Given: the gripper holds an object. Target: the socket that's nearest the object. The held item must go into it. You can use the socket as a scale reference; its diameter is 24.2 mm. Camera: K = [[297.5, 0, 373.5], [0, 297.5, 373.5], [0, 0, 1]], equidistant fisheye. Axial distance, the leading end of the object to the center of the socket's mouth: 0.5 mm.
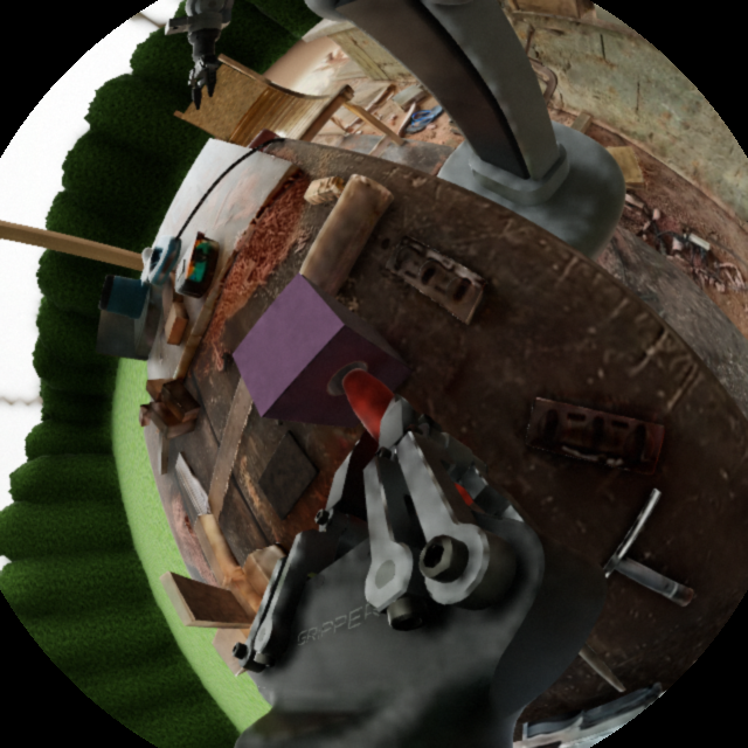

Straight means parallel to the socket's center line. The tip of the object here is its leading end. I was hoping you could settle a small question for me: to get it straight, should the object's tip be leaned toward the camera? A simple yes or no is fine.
Yes
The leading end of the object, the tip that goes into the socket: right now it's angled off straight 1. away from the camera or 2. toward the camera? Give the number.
1
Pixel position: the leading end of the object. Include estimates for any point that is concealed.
(352, 377)
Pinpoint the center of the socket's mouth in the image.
(347, 379)
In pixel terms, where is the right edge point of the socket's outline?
(366, 365)
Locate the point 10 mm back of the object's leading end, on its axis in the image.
(363, 390)
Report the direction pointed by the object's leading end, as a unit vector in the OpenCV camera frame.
[-0.57, -0.65, 0.50]
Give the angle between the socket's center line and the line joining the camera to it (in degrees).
61
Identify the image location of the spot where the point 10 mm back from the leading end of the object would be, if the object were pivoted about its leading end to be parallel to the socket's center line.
(363, 391)
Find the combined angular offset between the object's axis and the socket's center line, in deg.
3
